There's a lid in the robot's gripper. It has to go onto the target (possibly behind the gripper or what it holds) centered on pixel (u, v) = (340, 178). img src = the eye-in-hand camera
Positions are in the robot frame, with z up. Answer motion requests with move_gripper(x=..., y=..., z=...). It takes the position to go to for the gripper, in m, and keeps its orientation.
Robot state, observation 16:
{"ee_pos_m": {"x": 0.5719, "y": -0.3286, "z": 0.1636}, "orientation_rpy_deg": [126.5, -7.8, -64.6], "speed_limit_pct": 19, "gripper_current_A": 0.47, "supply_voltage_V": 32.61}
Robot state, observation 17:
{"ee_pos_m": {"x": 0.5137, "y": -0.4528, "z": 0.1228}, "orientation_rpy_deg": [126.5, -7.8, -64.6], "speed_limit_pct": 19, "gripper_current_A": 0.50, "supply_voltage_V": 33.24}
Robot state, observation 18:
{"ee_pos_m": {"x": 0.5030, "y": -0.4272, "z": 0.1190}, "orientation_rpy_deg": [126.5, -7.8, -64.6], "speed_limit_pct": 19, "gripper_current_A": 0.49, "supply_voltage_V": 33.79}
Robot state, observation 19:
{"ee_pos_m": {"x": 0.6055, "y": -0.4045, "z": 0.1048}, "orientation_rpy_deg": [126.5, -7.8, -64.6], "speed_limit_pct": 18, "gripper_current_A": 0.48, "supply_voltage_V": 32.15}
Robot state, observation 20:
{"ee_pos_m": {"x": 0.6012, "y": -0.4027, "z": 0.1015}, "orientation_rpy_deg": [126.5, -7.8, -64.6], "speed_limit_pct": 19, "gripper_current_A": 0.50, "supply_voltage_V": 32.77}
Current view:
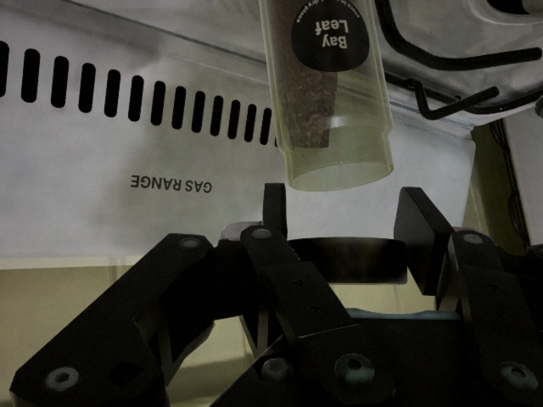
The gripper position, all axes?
{"x": 0.6012, "y": -0.4027, "z": 0.1015}
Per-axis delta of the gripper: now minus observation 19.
{"x": -0.0043, "y": 0.0018, "z": -0.0033}
